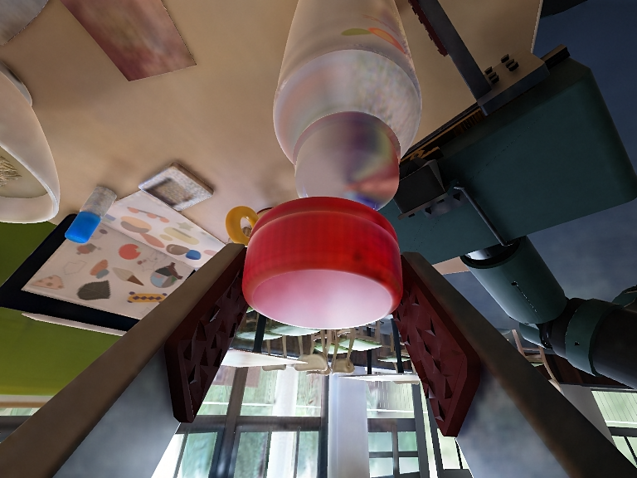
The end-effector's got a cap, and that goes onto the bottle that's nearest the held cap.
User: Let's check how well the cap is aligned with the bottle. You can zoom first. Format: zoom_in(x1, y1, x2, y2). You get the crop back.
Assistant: zoom_in(170, 100, 460, 390)
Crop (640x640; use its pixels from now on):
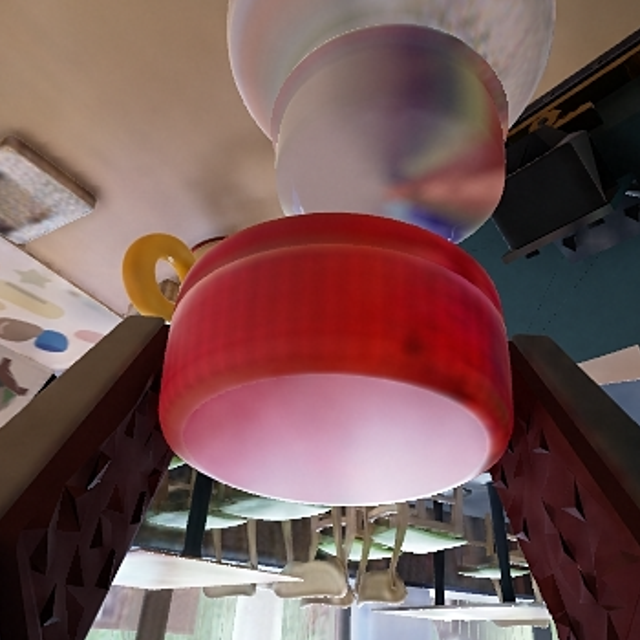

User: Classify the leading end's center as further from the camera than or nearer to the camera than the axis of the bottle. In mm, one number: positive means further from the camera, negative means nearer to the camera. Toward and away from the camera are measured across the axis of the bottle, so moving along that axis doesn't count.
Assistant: -2.3

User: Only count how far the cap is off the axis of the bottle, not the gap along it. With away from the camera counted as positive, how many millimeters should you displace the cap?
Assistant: 2.3 mm

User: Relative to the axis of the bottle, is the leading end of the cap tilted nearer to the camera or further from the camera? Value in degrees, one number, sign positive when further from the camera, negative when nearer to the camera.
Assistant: 6

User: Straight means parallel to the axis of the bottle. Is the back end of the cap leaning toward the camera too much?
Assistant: Yes

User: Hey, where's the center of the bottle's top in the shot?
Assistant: x=388, y=193

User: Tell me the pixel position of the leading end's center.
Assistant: x=337, y=327

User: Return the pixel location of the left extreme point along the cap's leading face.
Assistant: x=183, y=326

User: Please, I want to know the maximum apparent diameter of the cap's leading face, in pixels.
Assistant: 321 px

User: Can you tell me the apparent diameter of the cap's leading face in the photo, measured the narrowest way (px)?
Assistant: 193 px

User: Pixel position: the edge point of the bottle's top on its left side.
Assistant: x=274, y=193

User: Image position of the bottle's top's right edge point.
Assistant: x=504, y=193

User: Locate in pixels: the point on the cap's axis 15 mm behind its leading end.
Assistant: x=334, y=434

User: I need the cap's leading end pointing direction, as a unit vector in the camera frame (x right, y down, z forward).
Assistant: [0.04, -0.79, 0.62]

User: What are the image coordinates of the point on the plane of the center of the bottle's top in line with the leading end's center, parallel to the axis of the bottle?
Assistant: x=344, y=183
